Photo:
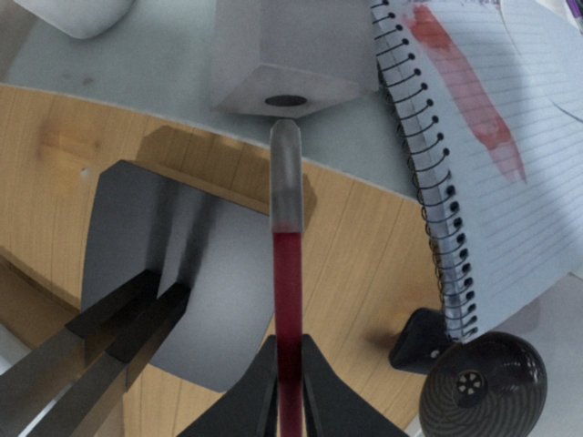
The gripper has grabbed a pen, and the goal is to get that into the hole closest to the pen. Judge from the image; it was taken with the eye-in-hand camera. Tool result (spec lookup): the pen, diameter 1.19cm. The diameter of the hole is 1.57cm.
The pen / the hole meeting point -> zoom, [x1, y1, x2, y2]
[200, 70, 370, 240]
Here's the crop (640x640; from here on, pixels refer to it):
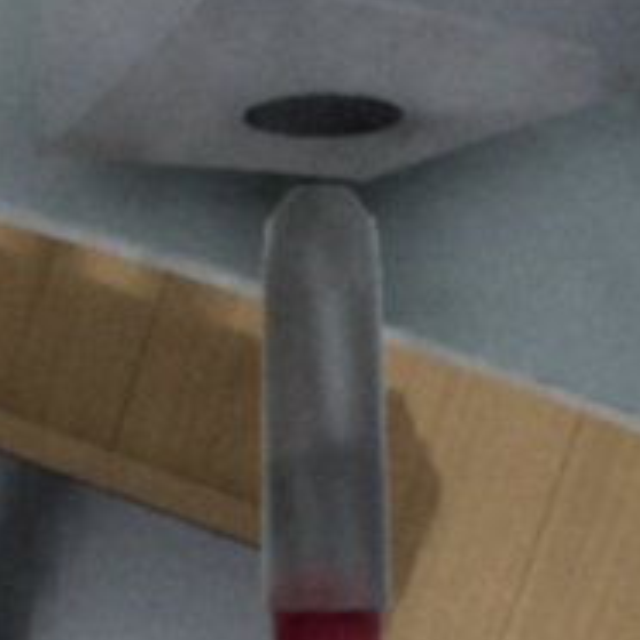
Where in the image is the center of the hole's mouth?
(323, 117)
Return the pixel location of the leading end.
(320, 188)
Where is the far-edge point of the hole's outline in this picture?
(323, 137)
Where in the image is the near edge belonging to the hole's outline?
(323, 93)
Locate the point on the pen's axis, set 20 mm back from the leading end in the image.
(323, 388)
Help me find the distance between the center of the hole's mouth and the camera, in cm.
10.5 cm
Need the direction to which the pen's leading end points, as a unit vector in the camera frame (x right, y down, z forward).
[-0.02, -1.00, -0.01]
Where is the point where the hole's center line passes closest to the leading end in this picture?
(324, 187)
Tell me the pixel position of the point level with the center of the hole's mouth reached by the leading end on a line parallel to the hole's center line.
(319, 118)
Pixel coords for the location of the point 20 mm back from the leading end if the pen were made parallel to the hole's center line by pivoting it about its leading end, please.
(323, 390)
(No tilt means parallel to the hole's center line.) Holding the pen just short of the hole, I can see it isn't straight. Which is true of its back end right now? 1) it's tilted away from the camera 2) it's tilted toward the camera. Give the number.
2
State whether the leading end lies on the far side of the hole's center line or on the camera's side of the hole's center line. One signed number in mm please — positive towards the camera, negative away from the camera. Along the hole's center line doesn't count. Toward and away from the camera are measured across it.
-0.4
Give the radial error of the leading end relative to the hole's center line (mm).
0.6
